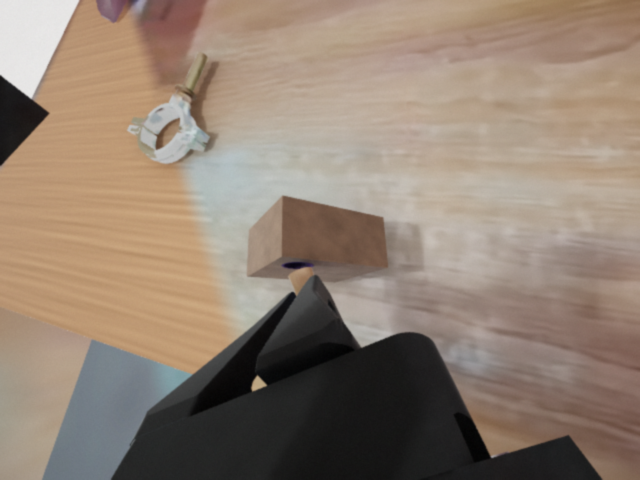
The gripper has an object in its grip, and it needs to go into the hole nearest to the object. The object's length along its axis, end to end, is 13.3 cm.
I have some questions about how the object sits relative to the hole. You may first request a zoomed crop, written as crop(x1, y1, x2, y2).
crop(250, 210, 350, 310)
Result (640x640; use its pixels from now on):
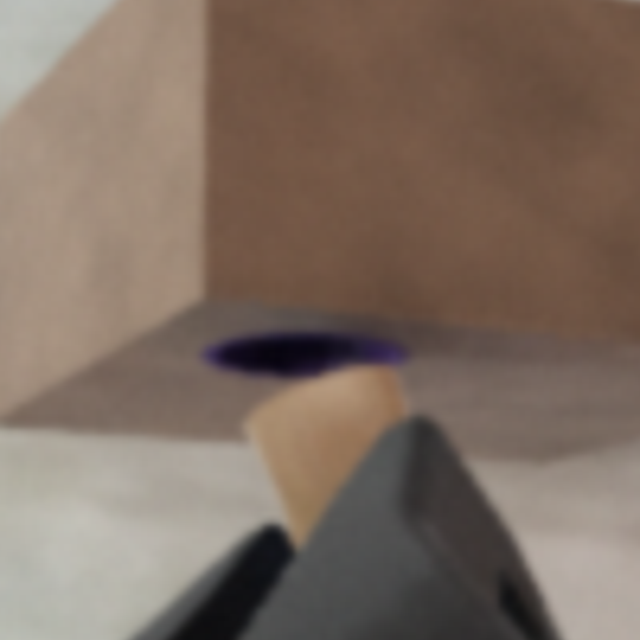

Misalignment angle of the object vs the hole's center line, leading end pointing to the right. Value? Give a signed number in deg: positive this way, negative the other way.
-19

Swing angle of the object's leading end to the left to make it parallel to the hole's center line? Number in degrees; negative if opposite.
-19

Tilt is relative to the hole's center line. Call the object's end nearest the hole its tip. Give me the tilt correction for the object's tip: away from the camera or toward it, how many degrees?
Toward the camera, 4°

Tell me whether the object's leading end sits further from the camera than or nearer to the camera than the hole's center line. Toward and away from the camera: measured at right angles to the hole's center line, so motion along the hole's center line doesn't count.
nearer

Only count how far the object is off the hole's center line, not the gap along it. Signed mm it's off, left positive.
-1 mm
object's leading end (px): [321, 397]
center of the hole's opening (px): [306, 356]
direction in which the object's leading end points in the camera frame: [-0.36, -0.88, 0.32]
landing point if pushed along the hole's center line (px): [320, 334]
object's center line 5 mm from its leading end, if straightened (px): [321, 464]
